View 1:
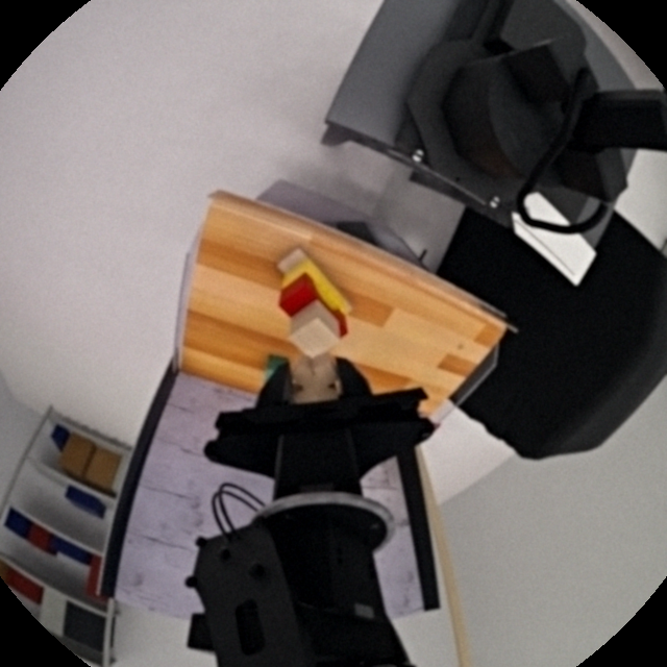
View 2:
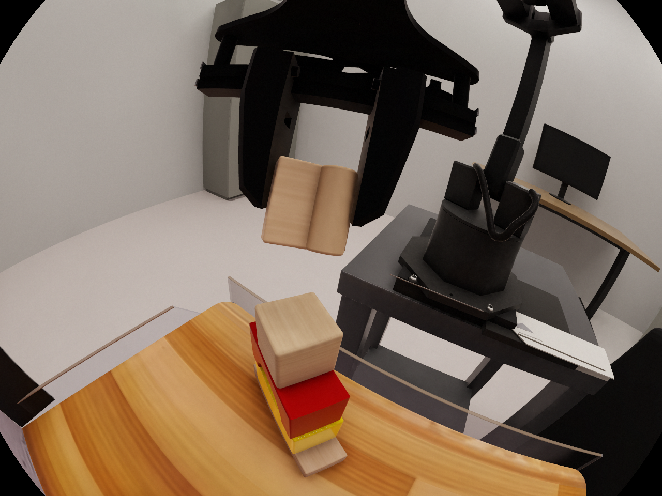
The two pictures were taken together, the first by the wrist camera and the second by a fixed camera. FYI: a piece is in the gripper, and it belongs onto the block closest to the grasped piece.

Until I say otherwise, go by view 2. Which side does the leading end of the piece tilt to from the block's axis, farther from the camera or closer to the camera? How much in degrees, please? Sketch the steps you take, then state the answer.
If it were straight, the piece would be seen about 60° from end-on
It's seen about 85° from end-on
Its rear end leans 85 - 60 = 25° farther from the camera, so its leading end points closer to the camera
Answer: Closer, 25 degrees

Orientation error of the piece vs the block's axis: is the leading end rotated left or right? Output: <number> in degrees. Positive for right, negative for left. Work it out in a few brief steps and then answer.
Leading end at [303, 246]
20 mm back along its center line: [314, 188]
If it were straight, that would be at [309, 189]
The difference has a component of 5.3 px right
At about 3.12 px/mm, that's 5.3 / 3.12 = 1.7 mm
Its rear end leans asin(1.7 / 20) = 5° that way, so its leading end points left
Answer: -5
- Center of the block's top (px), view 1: [314, 340]
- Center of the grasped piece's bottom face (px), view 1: [314, 372]
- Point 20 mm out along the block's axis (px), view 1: [314, 358]
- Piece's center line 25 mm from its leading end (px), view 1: [314, 385]
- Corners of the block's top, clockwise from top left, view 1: [287, 339], [317, 318], [341, 342], [312, 360]
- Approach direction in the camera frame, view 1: [-0.06, -0.59, 0.80]
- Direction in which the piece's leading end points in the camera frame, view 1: [-0.06, -0.18, 0.98]
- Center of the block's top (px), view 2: [297, 318]
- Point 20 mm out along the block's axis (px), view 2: [300, 280]
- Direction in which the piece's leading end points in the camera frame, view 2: [-0.19, 0.98, 0.08]
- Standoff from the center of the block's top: 34.4 mm
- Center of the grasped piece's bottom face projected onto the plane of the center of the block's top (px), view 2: [297, 317]
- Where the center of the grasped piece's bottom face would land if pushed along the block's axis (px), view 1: [314, 340]
